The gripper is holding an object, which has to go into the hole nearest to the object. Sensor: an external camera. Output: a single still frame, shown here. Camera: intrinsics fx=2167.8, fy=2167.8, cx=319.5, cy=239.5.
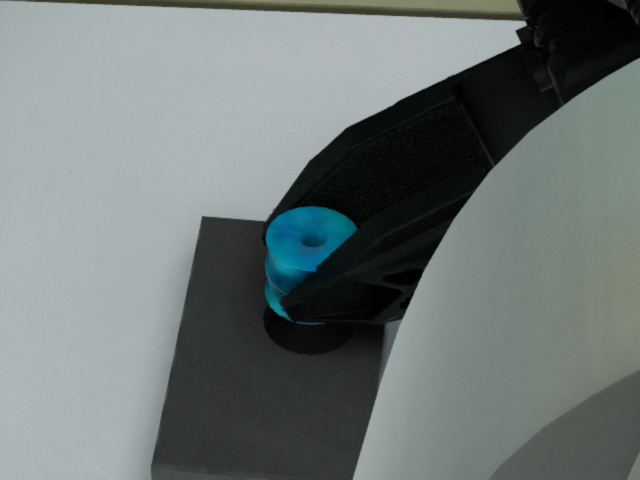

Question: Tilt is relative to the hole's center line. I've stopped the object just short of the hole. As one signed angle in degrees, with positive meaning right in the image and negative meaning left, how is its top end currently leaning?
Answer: 2°
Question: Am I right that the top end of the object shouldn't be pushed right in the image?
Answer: Yes
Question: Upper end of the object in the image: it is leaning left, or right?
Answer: right
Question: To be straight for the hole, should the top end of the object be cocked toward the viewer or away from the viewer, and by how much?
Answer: Toward the viewer, 4°
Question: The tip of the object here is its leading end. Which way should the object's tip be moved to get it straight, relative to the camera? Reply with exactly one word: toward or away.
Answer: away
